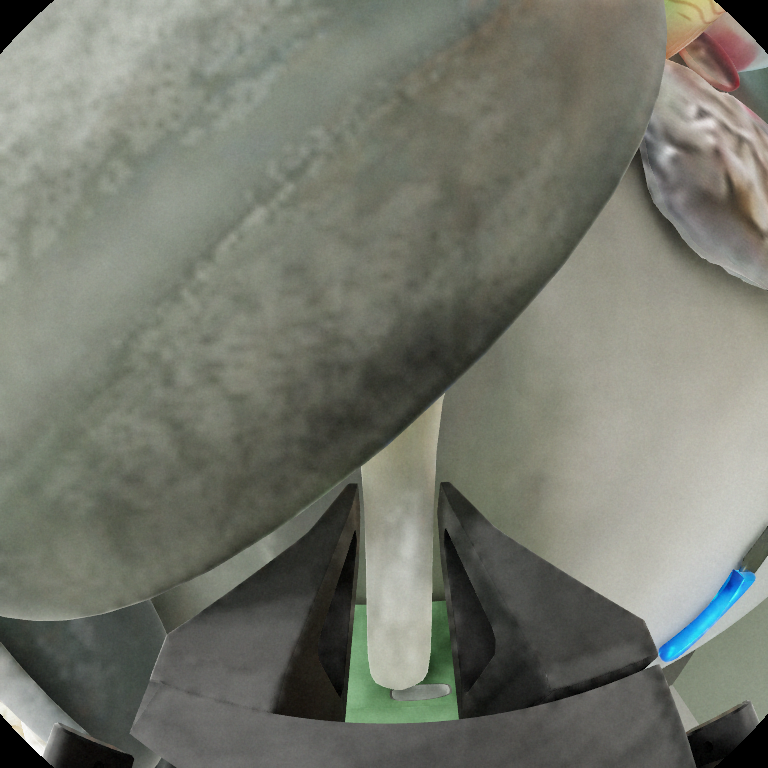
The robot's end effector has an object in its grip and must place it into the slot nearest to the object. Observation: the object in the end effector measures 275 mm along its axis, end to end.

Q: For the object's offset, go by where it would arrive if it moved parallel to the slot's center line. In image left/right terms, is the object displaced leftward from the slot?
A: Yes
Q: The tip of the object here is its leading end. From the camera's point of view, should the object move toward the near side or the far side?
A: Toward the near side.
